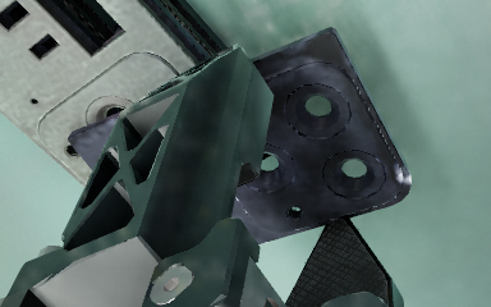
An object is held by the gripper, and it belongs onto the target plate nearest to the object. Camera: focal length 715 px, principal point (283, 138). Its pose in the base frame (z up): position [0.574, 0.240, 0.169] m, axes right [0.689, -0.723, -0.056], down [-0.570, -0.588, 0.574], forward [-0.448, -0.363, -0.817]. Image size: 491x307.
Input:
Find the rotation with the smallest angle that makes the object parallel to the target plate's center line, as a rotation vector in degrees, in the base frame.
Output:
[2, 4, 0]

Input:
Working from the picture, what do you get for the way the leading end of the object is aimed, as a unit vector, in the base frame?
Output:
[0.07, -0.04, -1.00]

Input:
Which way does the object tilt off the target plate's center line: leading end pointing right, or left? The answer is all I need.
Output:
right

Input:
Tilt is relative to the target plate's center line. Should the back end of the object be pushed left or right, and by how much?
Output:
Right, 4°

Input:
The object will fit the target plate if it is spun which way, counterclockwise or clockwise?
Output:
counterclockwise

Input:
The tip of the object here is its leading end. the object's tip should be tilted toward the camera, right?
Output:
no

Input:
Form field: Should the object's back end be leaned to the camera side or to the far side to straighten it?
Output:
The back end should be leaned 3° to the camera side.

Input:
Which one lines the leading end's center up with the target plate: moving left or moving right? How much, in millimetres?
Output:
left, 26.1 mm

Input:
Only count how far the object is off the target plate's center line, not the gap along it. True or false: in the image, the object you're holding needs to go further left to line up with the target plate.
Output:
True

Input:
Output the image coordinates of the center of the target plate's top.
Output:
(139, 147)

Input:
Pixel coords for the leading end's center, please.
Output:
(243, 162)

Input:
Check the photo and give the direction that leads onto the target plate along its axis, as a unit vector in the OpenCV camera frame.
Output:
[0.06, -0.57, 0.82]

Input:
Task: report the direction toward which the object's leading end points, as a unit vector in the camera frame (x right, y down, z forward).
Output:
[0.13, -0.59, 0.80]

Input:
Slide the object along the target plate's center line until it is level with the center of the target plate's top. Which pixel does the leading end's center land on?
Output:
(244, 151)
